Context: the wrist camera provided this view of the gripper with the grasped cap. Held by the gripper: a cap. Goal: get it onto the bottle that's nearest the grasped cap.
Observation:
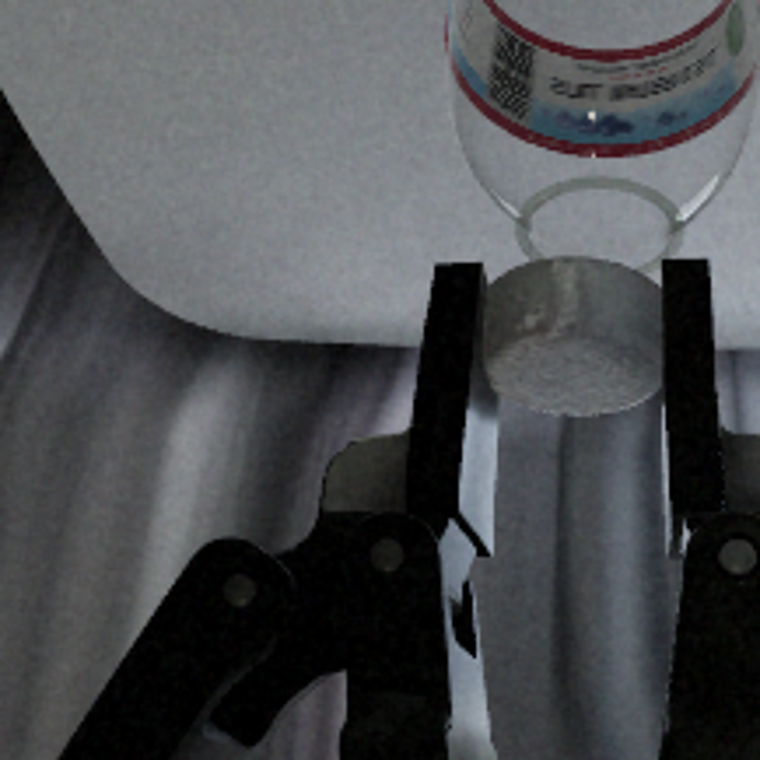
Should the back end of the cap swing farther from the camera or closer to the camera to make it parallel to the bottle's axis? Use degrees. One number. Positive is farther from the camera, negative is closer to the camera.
-0.7
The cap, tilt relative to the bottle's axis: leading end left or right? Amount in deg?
left, 0.7°
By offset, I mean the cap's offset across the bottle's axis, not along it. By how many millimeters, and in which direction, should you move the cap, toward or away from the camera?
2.8 mm away from the camera
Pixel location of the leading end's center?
(575, 309)
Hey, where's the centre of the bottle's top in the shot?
(598, 287)
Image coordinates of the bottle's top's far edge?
(597, 325)
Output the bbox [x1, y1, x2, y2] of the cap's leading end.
[481, 254, 669, 354]
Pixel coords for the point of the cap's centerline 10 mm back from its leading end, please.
(574, 367)
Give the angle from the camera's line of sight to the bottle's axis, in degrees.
55.8°
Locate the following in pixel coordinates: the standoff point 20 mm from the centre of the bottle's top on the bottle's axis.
(596, 400)
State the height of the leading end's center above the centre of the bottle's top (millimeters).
6.0 mm
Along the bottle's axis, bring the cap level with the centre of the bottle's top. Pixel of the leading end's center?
(576, 276)
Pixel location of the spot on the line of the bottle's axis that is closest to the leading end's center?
(598, 319)
